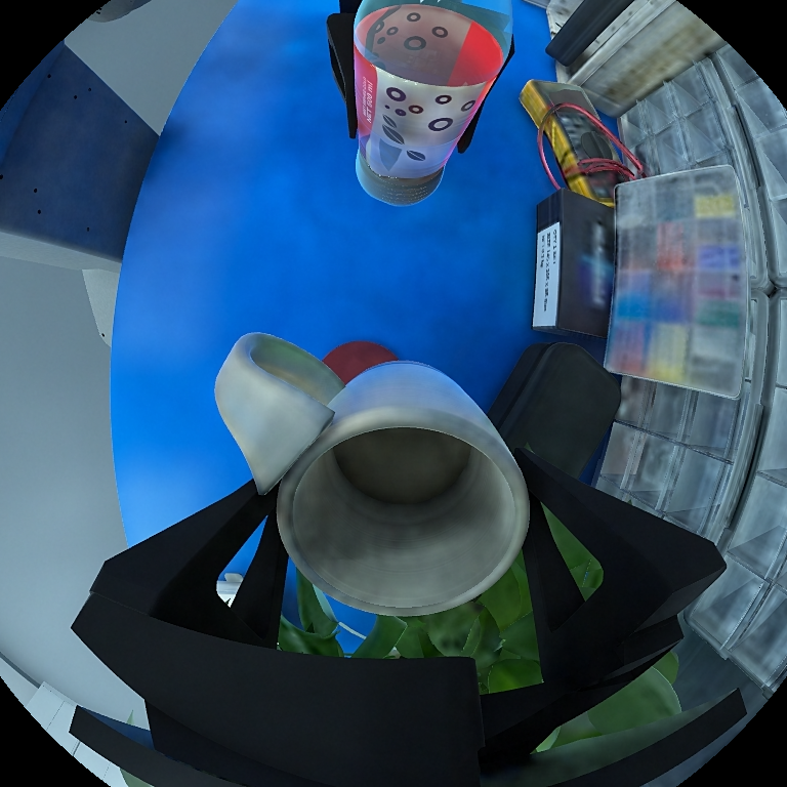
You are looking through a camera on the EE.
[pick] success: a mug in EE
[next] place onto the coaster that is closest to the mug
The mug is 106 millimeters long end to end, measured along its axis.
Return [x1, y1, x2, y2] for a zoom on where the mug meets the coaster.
[210, 230, 590, 610]
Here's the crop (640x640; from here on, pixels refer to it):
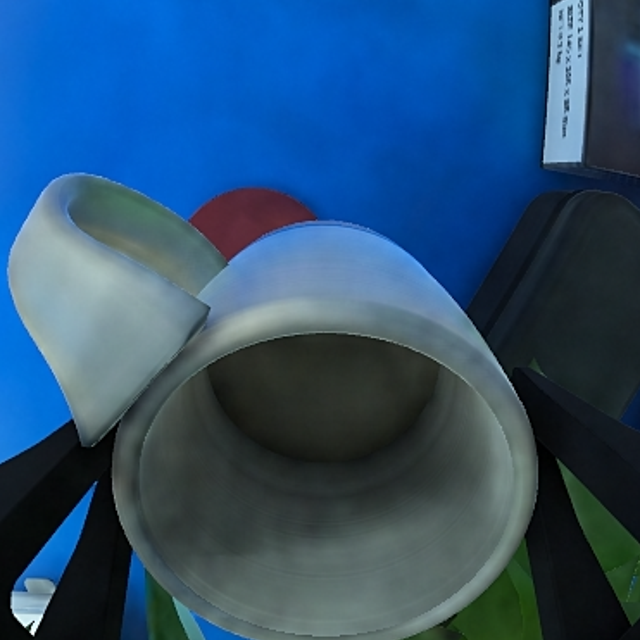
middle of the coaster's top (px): [253, 269]
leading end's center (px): [323, 340]
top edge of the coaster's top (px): [252, 186]
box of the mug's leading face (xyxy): [204, 219, 441, 447]
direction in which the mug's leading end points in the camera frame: [0.00, -0.18, 0.98]
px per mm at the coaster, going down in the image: 1.8

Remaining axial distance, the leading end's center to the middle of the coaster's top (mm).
Unclear when looking along the axis: roughly 112 to 143 mm. A look from the side would settle it.
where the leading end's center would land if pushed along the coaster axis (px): [295, 280]
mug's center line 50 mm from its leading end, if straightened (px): [348, 394]

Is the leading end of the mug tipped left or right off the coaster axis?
right

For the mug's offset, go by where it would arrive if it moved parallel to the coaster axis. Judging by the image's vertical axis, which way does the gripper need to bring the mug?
Up

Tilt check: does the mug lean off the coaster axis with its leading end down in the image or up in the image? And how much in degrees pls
up, 1°

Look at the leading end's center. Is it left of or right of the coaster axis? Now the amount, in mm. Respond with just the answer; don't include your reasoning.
right, 22.6 mm

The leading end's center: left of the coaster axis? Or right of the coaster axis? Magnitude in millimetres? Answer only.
right, 22.6 mm
